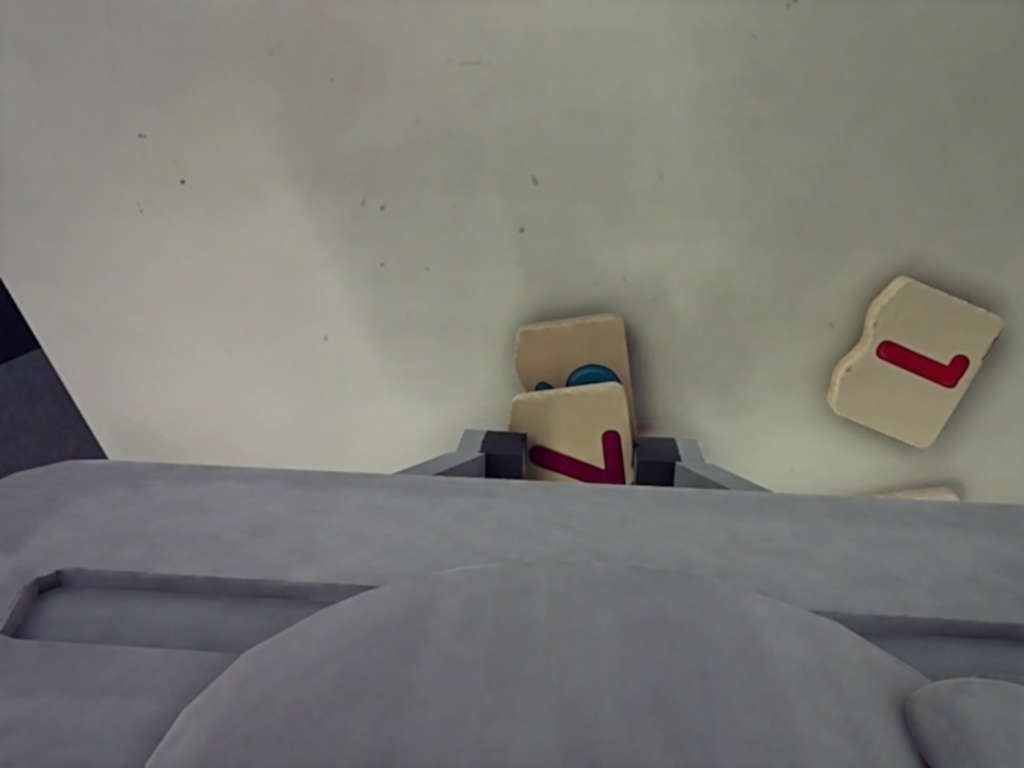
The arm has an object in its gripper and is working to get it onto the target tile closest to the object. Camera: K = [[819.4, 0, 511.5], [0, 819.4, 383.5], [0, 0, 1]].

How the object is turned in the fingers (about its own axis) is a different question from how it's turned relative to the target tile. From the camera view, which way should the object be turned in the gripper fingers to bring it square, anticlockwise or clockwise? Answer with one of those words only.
clockwise
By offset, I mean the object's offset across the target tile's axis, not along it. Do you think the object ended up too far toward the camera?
No
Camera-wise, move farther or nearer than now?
Nearer
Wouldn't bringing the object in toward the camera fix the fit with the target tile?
Yes
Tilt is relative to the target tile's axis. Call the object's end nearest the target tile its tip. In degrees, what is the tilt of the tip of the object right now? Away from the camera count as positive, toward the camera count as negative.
+6°
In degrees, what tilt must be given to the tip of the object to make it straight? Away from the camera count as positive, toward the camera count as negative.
-6°
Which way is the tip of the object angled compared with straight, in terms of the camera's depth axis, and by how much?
Away from the camera, 6°
